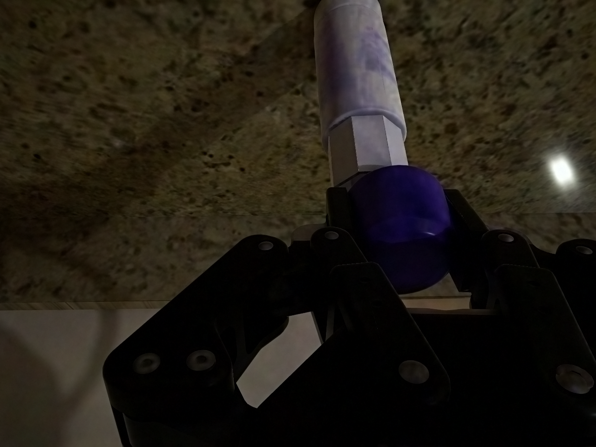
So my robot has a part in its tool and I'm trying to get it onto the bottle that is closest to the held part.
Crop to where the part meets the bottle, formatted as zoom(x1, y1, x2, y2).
zoom(260, 100, 490, 330)
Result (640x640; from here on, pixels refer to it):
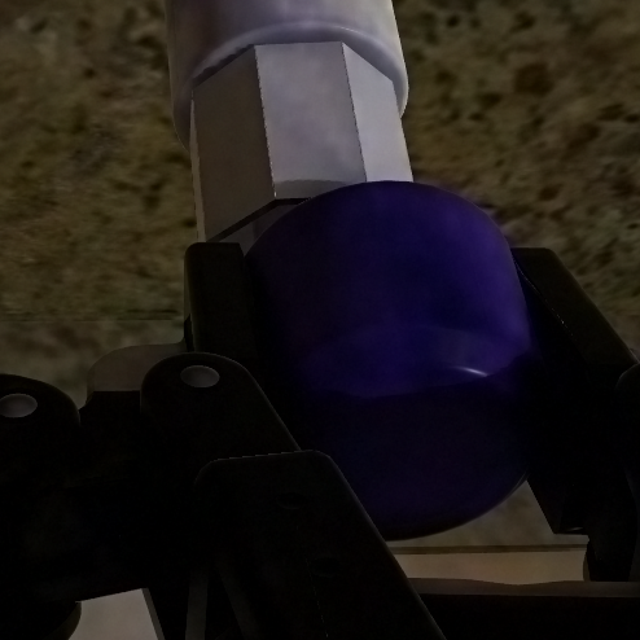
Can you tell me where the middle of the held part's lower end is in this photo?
[369, 283]
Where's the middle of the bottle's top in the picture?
[310, 262]
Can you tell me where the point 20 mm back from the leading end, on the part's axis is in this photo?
[392, 394]
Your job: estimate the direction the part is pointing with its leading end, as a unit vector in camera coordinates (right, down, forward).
[0.01, -0.71, 0.71]
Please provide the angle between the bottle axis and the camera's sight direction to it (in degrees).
55.9
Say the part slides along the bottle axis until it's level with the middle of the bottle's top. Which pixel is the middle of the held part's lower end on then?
[362, 242]
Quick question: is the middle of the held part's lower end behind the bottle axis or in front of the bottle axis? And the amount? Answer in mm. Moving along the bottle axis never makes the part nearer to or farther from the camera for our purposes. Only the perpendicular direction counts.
2.8 mm in front
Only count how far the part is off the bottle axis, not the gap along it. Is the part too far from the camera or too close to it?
Too close to the camera, by 2.8 mm.
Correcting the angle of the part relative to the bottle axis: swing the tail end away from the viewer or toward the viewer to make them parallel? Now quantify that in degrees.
14.0° away
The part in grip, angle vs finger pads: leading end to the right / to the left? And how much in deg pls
0.7° left
